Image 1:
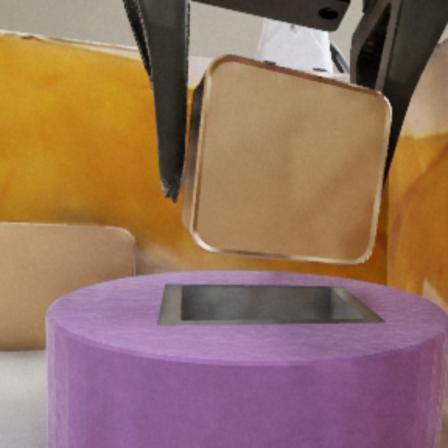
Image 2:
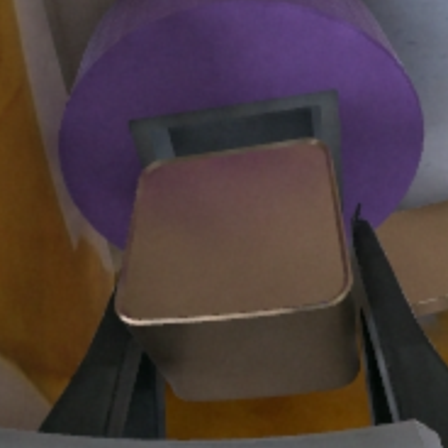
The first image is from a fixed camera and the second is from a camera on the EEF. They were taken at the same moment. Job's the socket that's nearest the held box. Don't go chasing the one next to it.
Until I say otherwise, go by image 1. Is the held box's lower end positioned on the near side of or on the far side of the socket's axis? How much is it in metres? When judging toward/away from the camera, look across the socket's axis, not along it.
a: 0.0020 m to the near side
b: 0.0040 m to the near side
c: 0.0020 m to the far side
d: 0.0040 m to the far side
b

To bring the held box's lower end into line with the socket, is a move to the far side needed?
Yes

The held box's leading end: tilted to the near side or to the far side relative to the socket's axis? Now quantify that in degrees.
1° to the near side

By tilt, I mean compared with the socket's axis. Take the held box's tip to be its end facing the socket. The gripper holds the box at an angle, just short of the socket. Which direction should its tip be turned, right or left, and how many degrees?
Right, 4 degrees

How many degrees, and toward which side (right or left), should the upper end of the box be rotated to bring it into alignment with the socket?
4° to the left

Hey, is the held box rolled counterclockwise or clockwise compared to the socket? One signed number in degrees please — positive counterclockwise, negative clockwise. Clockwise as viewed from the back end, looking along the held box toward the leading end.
+3

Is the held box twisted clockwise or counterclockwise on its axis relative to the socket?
Counterclockwise

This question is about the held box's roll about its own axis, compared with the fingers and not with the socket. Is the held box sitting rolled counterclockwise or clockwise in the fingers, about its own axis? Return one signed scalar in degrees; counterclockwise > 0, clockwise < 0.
+4
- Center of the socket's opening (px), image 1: [268, 301]
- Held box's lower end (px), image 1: [270, 251]
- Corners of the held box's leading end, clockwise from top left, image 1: [187, 236], [322, 249], [365, 269], [196, 254]
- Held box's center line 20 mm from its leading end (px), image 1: [279, 181]
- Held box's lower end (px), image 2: [248, 202]
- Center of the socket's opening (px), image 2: [244, 173]
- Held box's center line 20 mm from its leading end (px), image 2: [248, 264]
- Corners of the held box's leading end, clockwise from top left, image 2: [148, 158], [319, 132], [333, 237], [191, 255]
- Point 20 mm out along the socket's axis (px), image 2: [249, 225]
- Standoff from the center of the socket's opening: 0.0153 m
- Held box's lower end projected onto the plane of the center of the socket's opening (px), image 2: [244, 163]
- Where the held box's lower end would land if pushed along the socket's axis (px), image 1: [268, 304]
